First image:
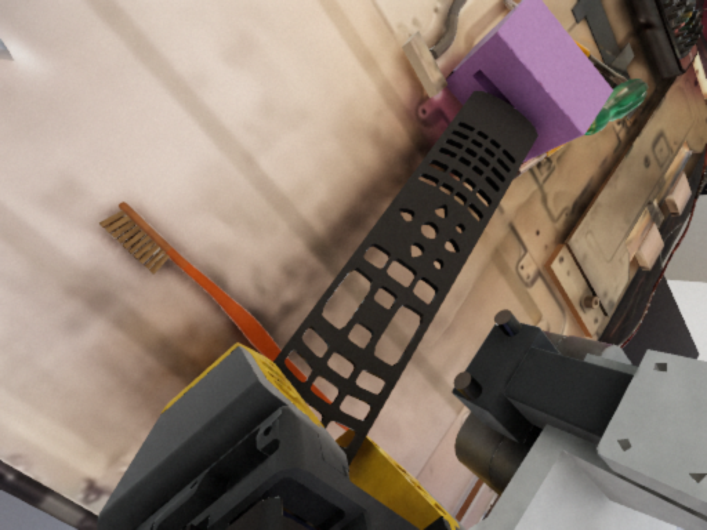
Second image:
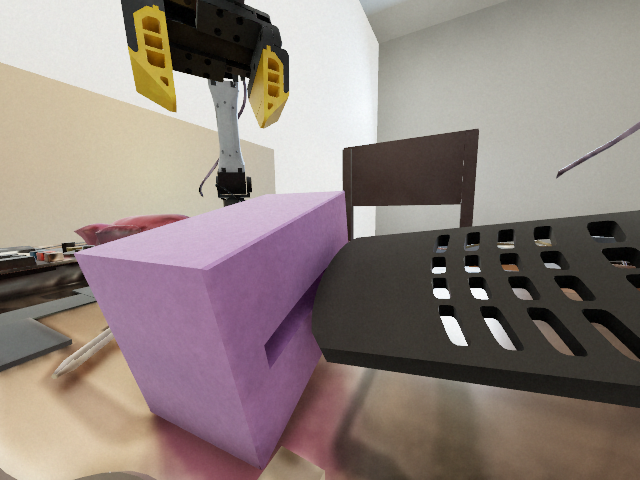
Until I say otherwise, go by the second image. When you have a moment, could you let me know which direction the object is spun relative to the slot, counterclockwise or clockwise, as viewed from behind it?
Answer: Counterclockwise

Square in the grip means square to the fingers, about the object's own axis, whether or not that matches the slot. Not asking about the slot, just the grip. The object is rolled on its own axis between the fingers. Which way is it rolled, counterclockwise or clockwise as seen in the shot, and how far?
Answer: Counterclockwise, 26°

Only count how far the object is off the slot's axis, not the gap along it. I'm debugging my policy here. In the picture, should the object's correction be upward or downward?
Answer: Downward

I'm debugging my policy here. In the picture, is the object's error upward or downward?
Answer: Upward

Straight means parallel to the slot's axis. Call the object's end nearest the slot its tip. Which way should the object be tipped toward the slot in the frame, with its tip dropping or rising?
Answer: rising

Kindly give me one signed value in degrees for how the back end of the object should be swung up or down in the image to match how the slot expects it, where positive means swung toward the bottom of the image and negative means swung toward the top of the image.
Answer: +7°

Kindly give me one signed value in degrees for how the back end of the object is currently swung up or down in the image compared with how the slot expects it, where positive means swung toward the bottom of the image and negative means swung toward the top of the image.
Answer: -7°

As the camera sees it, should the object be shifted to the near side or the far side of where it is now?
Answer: the near side

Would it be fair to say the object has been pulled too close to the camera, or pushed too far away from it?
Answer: pushed

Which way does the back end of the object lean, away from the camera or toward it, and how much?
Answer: Toward the camera, 4 degrees.
